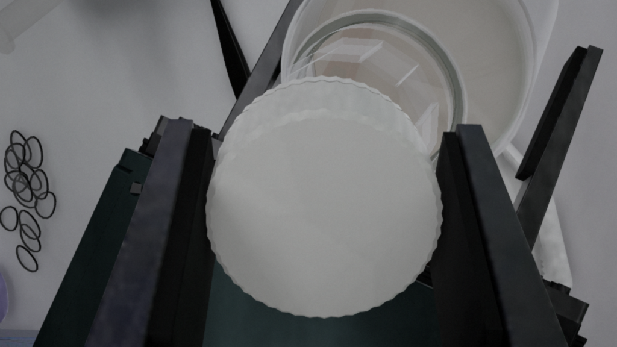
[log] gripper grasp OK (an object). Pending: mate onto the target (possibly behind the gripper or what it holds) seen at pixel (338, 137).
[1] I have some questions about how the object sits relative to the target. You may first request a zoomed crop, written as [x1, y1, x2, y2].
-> [150, 0, 470, 320]
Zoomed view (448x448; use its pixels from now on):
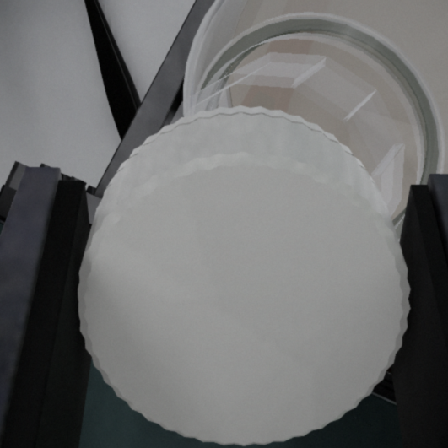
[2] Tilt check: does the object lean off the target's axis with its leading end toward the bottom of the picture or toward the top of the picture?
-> Up
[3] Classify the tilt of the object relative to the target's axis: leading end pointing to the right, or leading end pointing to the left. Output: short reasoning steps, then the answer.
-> Leading end at [241, 245]
10 mm back along its center line: [242, 280]
If it were straight, that would be at [212, 275]
The difference has a component of 28.1 px to the right
At about 7.72 px/mm, that's 28.1 / 7.72 = 3.6 mm
Its tail end leans asin(3.6 / 10) = 21° that way, so its leading end points to the left
=> Left
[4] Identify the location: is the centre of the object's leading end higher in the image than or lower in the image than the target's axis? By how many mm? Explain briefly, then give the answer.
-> Leading end at [241, 245], target at [263, 192]
Gap along the axis ≈ 7.8 mm
Pushed straight on, it lands at [261, 225]
Its miss has a component of 32.9 px toward the bottom of the picture
Scale that way ≈ 6.78 px/mm
Offset = 32.9 / 6.78 = 4.9 mm
=> 4.9 mm lower
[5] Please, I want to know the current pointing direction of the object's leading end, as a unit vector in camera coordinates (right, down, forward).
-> [0.01, -0.42, 0.91]
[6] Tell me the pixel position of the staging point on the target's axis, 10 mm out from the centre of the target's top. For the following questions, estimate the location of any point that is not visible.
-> [237, 217]
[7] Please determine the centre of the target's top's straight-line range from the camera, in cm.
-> 12.8 cm
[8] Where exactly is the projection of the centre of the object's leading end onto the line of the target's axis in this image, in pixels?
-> [243, 211]
